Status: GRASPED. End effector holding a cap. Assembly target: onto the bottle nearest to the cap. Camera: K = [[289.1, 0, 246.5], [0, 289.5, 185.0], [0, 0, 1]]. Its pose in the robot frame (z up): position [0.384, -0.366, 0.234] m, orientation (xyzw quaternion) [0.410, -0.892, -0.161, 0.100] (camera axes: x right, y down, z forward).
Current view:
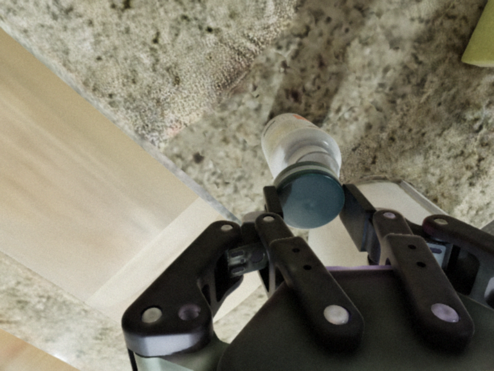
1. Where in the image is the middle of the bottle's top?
(315, 175)
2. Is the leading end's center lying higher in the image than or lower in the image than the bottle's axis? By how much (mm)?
4 mm lower
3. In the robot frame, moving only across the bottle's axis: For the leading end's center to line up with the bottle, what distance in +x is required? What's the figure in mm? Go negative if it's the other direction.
-3
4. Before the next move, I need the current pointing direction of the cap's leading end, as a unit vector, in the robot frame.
[0.11, -0.19, -0.98]
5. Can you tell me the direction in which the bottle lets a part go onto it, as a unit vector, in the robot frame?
[0.00, 0.00, -1.00]
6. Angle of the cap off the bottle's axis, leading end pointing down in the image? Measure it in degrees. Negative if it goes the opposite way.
-12
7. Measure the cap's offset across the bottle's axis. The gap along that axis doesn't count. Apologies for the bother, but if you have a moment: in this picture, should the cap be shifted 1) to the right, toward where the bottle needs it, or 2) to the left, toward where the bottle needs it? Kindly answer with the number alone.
1
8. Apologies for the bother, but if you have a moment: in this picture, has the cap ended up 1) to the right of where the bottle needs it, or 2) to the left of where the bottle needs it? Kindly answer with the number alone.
2
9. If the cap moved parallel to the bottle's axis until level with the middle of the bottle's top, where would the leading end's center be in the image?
(299, 181)
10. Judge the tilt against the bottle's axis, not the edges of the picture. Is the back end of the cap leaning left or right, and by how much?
Left, 4°
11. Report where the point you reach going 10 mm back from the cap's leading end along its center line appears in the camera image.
(307, 200)
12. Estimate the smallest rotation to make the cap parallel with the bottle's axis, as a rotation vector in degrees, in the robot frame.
[11, 7, 0]
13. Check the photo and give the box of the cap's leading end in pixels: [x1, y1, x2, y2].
[271, 160, 339, 216]
